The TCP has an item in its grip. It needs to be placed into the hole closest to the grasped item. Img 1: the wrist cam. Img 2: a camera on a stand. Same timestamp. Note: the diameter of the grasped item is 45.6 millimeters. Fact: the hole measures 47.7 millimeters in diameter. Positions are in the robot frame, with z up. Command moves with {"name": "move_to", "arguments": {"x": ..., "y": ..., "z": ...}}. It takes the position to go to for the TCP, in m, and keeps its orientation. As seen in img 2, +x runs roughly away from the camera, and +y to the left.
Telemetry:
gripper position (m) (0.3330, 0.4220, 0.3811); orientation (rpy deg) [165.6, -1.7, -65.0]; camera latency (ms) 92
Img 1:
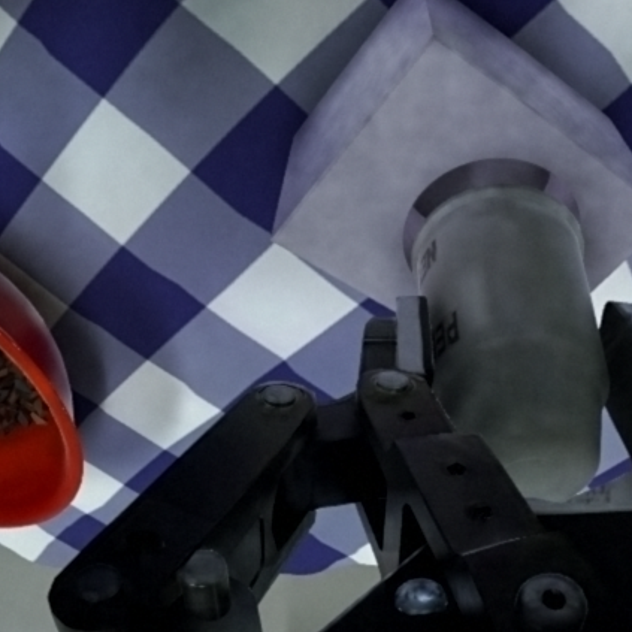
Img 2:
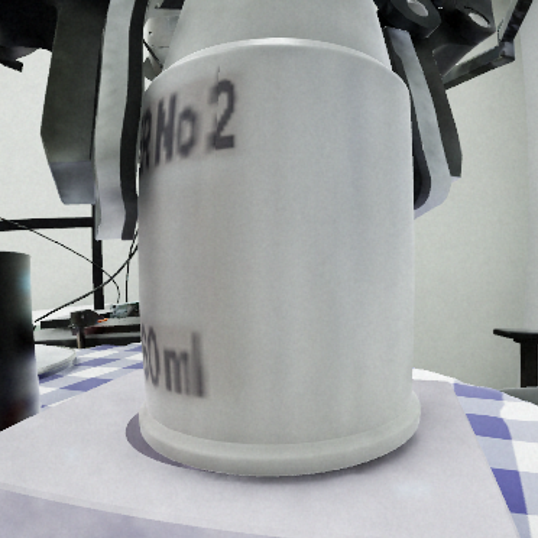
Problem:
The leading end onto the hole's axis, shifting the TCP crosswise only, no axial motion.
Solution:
{"name": "move_to", "arguments": {"x": 0.3361, "y": 0.4251, "z": 0.3811}}
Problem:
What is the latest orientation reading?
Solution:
[165.6, -1.7, -65.0]
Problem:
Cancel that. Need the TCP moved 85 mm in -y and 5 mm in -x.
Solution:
{"name": "move_to", "arguments": {"x": 0.3280, "y": 0.3370, "z": 0.3811}}
